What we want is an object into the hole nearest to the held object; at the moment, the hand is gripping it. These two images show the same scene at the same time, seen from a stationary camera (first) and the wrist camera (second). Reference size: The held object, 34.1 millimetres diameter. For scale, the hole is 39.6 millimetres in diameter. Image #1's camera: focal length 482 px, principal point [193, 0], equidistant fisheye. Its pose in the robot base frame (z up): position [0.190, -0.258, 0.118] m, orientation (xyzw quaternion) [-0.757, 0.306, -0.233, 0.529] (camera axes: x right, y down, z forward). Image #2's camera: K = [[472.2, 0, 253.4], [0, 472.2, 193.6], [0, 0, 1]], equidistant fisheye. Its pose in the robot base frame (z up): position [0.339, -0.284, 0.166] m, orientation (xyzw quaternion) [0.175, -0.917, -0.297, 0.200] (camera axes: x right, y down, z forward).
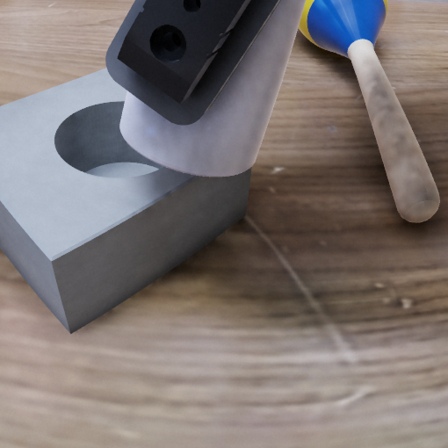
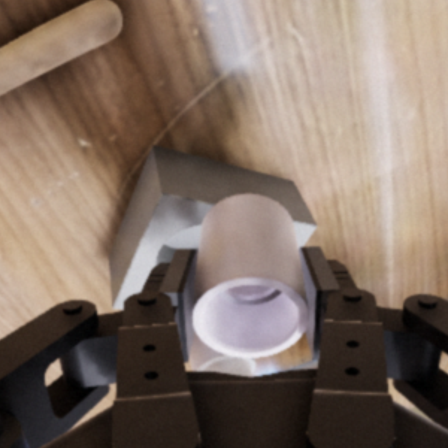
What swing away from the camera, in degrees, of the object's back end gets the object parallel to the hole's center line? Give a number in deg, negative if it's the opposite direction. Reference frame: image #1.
-9
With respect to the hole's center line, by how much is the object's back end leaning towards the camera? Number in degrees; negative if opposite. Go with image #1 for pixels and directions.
-9
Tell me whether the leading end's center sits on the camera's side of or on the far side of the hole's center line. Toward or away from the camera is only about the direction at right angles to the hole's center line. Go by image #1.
camera's side
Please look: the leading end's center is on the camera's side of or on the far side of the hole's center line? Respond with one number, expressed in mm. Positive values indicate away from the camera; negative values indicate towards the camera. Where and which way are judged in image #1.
-24
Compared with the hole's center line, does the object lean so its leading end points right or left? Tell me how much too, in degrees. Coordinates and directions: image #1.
left, 13 degrees
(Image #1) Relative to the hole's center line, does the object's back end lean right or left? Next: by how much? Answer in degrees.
right, 13 degrees
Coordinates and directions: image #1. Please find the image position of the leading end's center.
[188, 140]
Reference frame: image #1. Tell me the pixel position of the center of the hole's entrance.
[119, 135]
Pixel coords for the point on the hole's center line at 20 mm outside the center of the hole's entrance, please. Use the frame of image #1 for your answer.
[117, 77]
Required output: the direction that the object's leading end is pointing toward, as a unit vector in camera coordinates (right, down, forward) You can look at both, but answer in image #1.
[-0.25, 0.96, 0.15]
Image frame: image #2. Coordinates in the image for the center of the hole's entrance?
[203, 259]
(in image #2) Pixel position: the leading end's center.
[247, 233]
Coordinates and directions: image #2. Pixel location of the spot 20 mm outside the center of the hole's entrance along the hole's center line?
[212, 296]
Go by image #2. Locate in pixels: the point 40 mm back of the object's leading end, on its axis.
[250, 312]
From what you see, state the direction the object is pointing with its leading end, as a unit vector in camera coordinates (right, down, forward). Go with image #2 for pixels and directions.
[-0.03, -0.51, 0.86]
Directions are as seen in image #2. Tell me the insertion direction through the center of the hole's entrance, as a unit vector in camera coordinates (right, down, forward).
[-0.26, -0.62, 0.74]
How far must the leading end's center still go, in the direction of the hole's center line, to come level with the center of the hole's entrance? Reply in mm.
16 mm
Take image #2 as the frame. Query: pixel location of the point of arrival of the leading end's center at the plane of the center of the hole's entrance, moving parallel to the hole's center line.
[237, 206]
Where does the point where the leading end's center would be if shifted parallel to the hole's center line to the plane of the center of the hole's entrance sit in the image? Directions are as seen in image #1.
[186, 187]
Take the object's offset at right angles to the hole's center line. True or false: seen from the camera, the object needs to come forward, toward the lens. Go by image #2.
False
